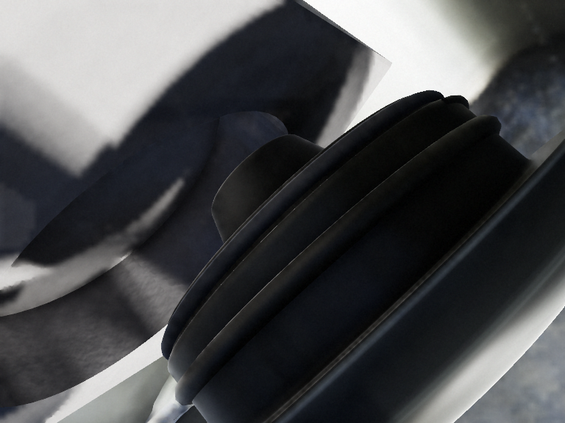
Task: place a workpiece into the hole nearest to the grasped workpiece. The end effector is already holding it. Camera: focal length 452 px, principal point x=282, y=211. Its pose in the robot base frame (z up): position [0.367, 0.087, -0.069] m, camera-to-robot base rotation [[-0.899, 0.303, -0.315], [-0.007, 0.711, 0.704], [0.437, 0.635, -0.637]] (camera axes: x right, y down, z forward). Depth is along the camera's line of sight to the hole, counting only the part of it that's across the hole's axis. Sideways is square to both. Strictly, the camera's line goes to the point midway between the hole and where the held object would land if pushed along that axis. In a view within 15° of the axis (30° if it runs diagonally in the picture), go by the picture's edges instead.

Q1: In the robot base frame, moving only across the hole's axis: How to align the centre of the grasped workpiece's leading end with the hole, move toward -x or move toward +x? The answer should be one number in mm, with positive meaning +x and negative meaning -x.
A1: 22

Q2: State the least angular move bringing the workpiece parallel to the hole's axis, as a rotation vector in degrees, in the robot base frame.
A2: [3, -3, 2]

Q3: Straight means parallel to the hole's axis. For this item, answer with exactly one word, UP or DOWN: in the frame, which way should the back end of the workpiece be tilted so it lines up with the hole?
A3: UP
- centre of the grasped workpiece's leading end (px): x=256, y=177
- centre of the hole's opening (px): x=163, y=262
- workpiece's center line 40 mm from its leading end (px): x=395, y=323
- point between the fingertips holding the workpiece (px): x=290, y=411
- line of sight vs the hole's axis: 69 degrees
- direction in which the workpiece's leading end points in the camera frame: [-0.67, -0.70, 0.24]
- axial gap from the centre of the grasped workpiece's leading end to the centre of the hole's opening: 3 mm
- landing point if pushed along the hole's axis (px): x=245, y=168
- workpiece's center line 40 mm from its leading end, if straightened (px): x=408, y=310
